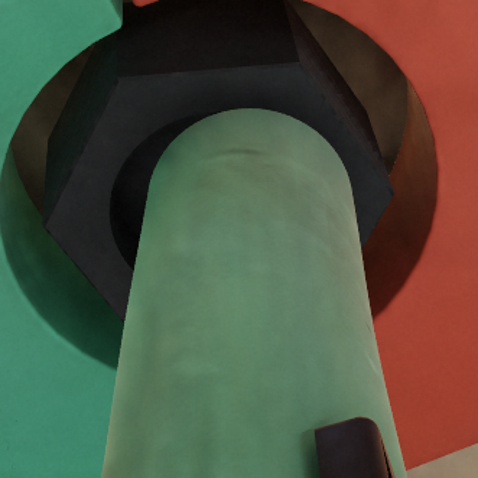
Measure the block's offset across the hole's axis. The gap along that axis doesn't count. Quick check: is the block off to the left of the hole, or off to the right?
It's off to the right.
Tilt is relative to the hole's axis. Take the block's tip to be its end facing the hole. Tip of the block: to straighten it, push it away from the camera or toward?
Toward
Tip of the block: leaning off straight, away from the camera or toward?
Away
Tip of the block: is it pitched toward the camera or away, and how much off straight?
Away, 8°
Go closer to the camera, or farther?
Farther.
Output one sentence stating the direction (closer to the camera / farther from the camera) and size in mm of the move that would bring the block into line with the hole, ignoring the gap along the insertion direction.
Move it 6.4 mm farther from the camera.
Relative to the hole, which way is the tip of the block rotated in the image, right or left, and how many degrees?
Right, 3 degrees
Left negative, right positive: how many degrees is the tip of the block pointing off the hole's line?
3°
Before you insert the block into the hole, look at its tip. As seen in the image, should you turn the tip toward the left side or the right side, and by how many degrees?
The left side, 3 degrees
